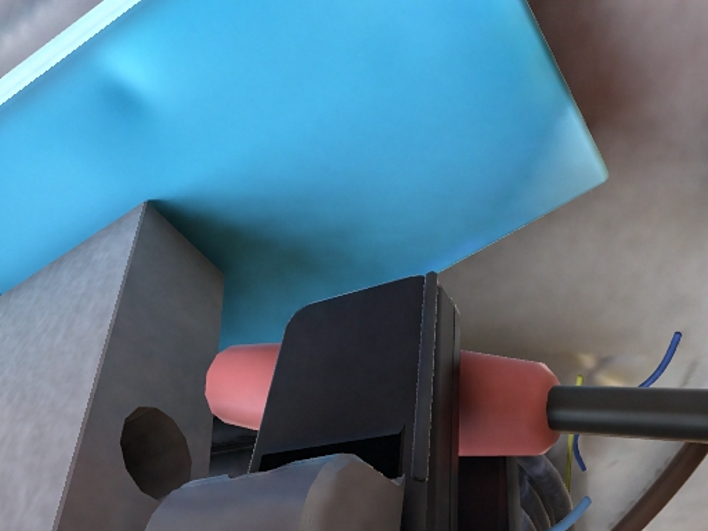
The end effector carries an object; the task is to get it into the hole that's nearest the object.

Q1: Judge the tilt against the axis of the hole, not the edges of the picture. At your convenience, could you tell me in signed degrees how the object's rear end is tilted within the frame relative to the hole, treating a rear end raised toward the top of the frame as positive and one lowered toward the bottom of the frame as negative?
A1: -21°

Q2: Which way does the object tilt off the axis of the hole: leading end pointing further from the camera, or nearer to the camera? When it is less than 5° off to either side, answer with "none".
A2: Further

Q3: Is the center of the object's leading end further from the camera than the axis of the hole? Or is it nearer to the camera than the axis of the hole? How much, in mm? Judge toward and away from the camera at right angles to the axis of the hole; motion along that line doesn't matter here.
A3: 5 mm further

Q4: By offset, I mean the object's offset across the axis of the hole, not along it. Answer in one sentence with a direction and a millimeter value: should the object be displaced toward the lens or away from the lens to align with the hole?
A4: It should be displaced 5 mm toward the lens.
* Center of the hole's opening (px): x=158, y=452
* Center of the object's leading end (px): x=226, y=383
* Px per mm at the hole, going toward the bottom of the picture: 6.5
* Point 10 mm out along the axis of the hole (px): x=208, y=426
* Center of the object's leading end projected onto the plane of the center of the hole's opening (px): x=162, y=417
